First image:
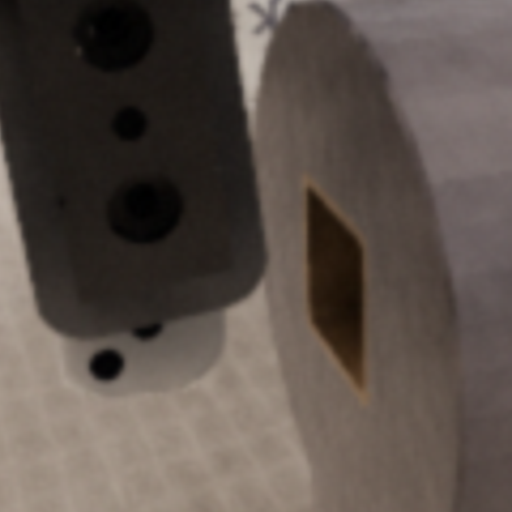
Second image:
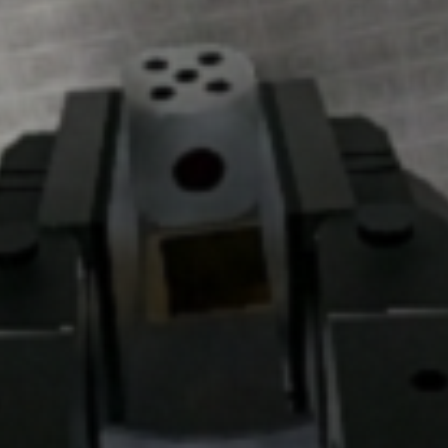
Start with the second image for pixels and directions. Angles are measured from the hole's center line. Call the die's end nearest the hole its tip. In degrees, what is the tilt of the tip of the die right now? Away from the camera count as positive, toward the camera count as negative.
+4°
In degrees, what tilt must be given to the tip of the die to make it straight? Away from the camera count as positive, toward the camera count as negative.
-4°
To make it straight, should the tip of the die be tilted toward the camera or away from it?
The tip should be tilted 4° toward the camera.
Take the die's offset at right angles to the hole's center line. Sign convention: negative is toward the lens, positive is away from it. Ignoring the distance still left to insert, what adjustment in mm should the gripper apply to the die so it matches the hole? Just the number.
3.3
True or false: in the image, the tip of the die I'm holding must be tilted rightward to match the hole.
True
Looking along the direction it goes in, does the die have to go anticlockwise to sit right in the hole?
No
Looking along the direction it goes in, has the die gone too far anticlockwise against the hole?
Yes
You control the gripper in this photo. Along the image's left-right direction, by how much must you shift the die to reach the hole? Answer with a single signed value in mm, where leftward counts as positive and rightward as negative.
-2.7 mm
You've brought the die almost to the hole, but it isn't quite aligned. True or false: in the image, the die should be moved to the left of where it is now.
False
